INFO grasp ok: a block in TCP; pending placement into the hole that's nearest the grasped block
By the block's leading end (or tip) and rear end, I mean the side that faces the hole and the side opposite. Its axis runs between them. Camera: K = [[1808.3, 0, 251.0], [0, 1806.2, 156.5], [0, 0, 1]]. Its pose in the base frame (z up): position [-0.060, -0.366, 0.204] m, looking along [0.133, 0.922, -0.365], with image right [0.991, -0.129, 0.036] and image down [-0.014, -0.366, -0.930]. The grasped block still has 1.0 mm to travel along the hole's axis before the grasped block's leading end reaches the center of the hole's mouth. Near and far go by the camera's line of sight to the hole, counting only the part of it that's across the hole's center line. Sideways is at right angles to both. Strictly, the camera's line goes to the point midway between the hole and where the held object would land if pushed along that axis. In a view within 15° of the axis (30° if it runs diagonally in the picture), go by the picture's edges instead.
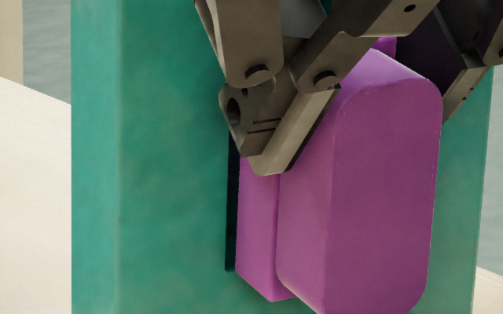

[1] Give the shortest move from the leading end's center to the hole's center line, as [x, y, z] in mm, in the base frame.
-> [0.1, 0.0, 2.8]
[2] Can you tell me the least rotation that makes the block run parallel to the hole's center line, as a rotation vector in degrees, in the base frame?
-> [-1, 0, -1]
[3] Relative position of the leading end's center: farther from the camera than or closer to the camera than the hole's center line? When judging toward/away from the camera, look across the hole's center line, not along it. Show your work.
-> Leading end at (295, 144), hole at (294, 132)
Gap along the axis ≈ 1.0 mm
Pushed straight in, it lands at (293, 143)
Its miss has a component of 5.6 px farther from the camera
Scale that way ≈ 3.37 px/mm
Offset = 5.6 / 3.37 = 1.7 mm
Final answer: Farther
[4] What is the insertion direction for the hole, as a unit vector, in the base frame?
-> [-0.35, 0.94, 0.00]
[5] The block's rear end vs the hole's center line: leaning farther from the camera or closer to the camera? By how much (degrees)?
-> Farther, 1°
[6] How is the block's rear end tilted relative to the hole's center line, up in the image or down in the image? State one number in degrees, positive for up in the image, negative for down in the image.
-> -1
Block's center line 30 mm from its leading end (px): (361, 191)
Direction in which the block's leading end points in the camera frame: [-0.48, -0.36, 0.80]
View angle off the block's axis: 37°
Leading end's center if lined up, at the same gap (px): (296, 133)
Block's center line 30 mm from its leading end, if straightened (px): (359, 188)
